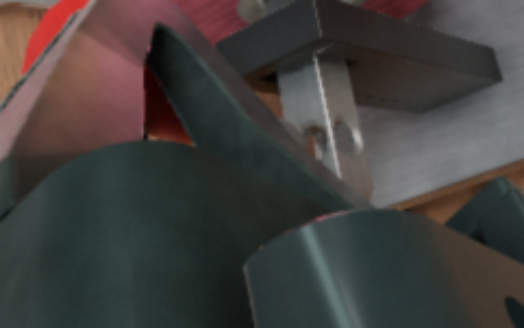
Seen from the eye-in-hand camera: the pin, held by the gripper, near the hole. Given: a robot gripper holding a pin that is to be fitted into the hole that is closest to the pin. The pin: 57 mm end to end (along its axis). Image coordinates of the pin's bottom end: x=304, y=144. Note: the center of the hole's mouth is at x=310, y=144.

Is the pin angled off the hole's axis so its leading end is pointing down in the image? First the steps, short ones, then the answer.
Leading end at x=304, y=144
50 mm back along its center line: x=91, y=54
If it were straight, that would be at x=84, y=131
The difference has a component of 78.5 px up in the image
At about 7.01 px/mm, that's 78.5 / 7.01 = 11.2 mm
Its tail end leans asin(11.2 / 50) = 13° that way, so its leading end points down in the image
=> yes
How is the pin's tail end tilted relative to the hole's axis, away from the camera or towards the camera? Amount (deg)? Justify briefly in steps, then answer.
If it were straight, the pin would be seen about 40° from end-on
It's seen about 45° from end-on
Its tail end leans 45 - 40 = 5° away from the camera, so its leading end points towards the camera
=> 5 degrees away
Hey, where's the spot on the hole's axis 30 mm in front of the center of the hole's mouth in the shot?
x=197, y=137
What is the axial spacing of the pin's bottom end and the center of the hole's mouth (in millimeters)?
2.7
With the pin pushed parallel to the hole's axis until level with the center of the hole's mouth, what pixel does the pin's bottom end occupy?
x=312, y=145
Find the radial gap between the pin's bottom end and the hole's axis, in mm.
0.8
